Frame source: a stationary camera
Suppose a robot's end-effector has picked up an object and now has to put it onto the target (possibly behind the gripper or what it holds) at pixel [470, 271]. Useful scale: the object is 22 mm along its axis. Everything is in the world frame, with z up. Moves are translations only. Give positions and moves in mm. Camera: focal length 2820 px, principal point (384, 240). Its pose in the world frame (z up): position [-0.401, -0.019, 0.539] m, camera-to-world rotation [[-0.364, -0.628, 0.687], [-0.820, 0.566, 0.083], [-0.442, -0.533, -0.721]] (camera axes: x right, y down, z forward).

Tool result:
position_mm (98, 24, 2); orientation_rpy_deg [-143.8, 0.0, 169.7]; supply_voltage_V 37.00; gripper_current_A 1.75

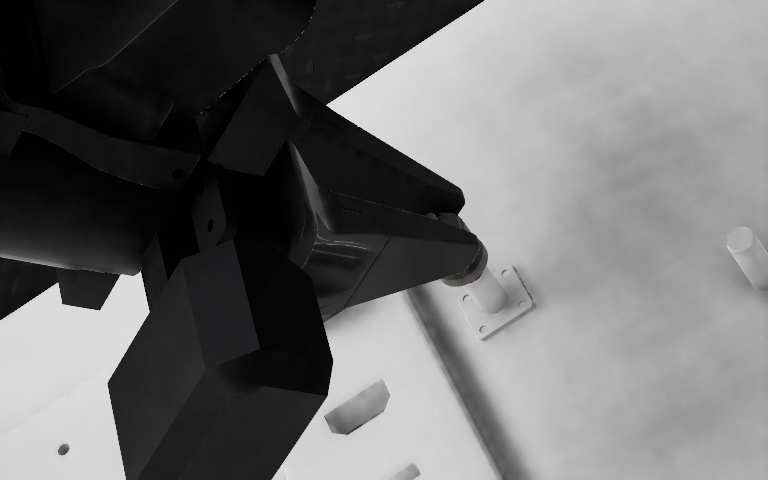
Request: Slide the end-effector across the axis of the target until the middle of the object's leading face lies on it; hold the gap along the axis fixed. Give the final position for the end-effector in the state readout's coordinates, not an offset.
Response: (95, 23, 2)
